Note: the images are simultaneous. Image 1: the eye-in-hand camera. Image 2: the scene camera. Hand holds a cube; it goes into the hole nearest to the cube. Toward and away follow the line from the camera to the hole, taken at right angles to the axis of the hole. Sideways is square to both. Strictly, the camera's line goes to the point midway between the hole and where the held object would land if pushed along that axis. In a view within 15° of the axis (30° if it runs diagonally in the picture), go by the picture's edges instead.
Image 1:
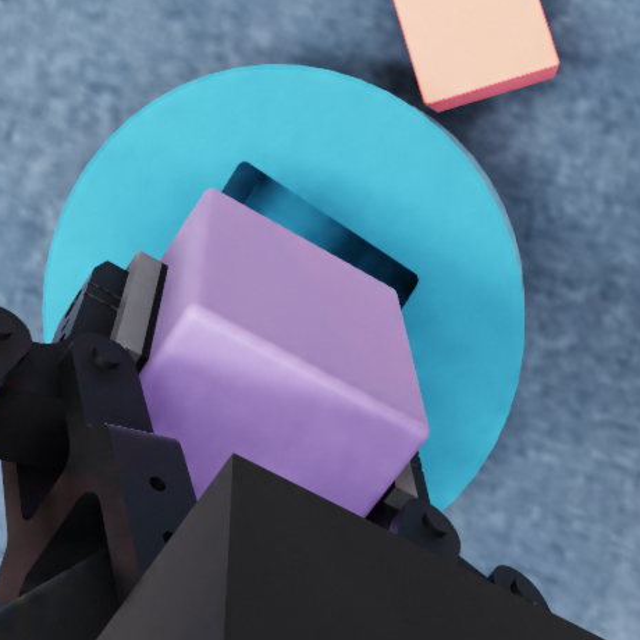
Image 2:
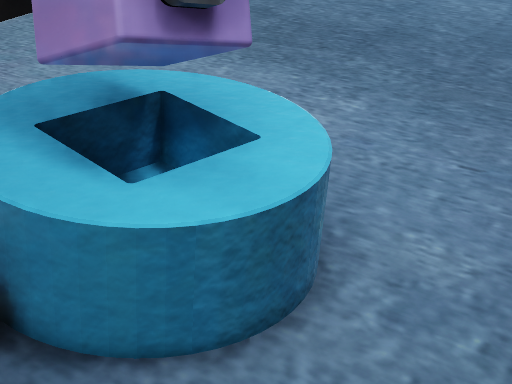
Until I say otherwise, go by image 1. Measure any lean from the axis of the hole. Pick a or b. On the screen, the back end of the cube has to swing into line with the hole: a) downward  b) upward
b
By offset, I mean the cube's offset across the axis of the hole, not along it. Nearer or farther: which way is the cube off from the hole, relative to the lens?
Nearer
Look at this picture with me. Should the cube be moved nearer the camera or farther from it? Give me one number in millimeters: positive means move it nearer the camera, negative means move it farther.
-1 mm
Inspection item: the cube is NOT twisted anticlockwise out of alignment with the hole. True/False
True
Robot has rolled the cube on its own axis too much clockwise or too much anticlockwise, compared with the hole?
clockwise
